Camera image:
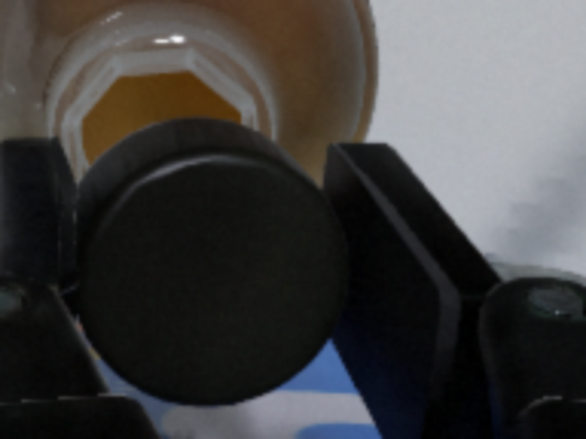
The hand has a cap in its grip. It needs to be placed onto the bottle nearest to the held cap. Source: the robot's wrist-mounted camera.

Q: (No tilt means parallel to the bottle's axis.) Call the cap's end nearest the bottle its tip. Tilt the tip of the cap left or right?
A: Right
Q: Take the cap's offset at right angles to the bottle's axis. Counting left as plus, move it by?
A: 3.6 mm
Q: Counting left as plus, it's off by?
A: -3.6 mm
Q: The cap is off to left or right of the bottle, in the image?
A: Right
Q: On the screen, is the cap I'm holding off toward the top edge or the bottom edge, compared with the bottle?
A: bottom
